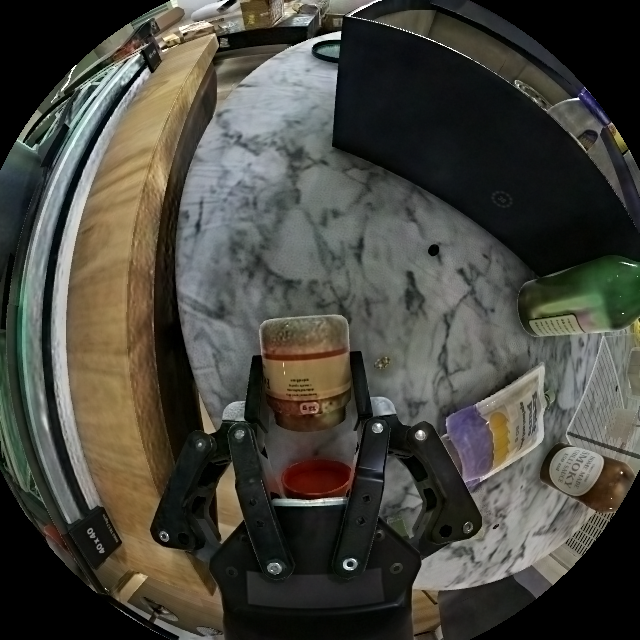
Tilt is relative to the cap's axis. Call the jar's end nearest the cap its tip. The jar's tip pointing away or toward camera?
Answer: away
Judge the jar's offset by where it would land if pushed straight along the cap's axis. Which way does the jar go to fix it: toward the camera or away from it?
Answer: Away from the camera, 3 mm.
